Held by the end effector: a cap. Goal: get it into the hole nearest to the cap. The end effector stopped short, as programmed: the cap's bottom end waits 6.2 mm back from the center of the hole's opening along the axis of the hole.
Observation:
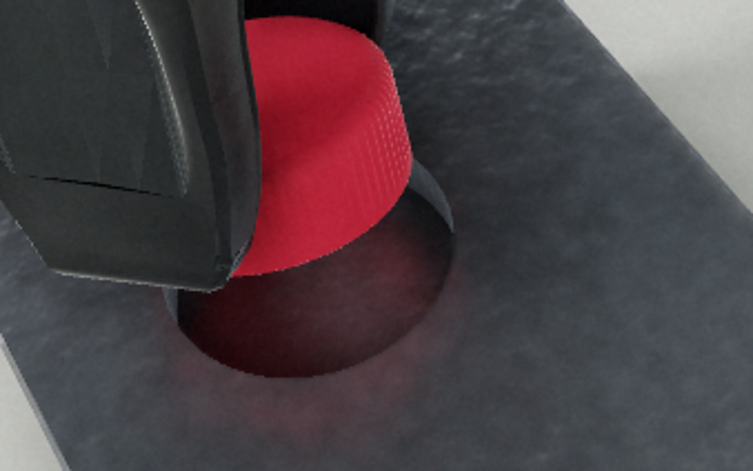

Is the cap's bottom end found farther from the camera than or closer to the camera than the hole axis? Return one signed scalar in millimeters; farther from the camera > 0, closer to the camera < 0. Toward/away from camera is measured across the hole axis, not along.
+4.9
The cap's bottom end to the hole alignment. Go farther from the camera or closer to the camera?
closer
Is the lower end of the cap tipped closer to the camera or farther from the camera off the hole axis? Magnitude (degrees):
17° closer
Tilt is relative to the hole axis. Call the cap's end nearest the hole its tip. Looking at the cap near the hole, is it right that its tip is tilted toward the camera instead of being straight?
Yes
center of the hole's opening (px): [306, 248]
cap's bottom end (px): [268, 182]
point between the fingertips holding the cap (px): [234, 150]
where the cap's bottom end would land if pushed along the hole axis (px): [279, 217]
